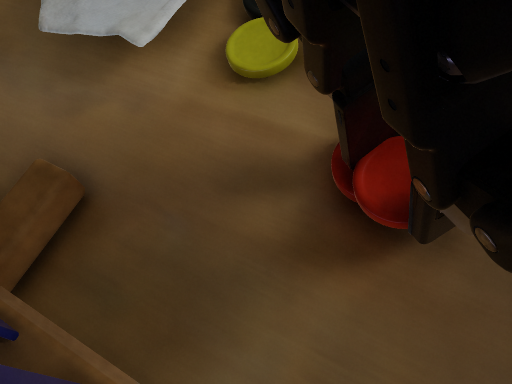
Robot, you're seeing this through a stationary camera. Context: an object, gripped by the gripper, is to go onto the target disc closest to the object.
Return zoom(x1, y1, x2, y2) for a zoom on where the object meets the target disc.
zoom(232, 70, 512, 350)
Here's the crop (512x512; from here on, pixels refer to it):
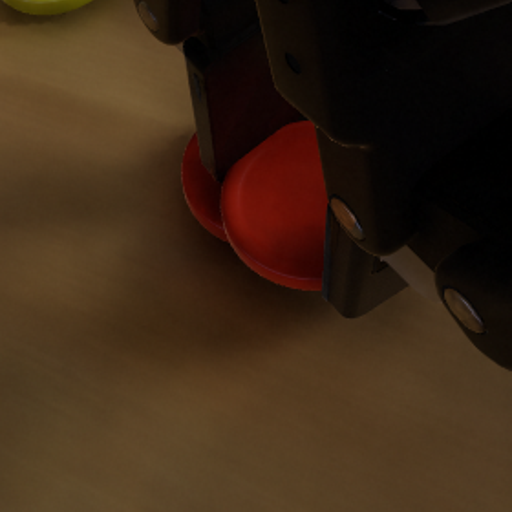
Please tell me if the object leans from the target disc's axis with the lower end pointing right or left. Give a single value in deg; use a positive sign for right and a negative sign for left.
2
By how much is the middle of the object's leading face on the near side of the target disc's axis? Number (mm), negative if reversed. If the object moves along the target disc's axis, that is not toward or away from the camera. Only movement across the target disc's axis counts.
11
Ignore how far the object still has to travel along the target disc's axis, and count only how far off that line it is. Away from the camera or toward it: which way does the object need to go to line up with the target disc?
away
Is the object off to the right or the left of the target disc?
It's off to the right.
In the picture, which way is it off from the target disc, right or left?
right
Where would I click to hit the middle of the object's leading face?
[312, 210]
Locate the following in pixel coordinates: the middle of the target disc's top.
[264, 164]
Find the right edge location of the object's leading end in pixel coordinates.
[409, 211]
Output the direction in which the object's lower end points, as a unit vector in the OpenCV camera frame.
[0.26, 0.45, 0.86]
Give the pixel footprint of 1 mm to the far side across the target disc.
4.5
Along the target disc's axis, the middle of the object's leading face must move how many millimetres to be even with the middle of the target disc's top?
3 mm
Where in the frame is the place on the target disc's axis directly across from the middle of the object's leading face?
[264, 155]
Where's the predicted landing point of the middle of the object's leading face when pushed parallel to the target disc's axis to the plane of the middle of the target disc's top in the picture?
[312, 218]
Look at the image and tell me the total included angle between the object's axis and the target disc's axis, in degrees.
3
